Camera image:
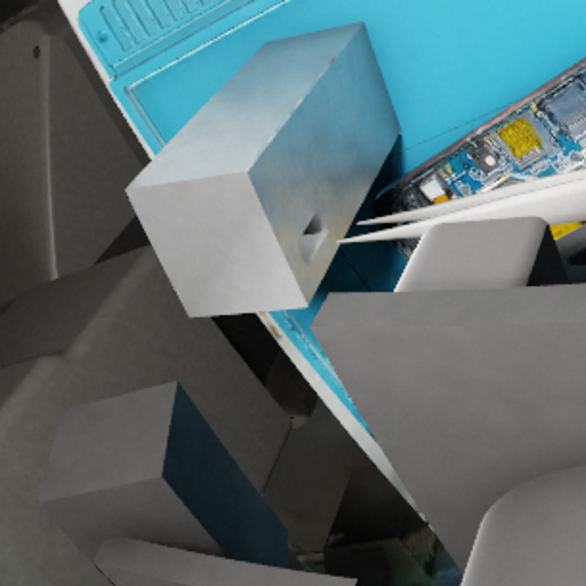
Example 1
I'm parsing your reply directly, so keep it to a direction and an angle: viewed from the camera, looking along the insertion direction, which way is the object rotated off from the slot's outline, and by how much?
clockwise 14.7°
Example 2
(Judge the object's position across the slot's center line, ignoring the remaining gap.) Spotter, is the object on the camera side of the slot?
Yes
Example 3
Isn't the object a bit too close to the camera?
Yes
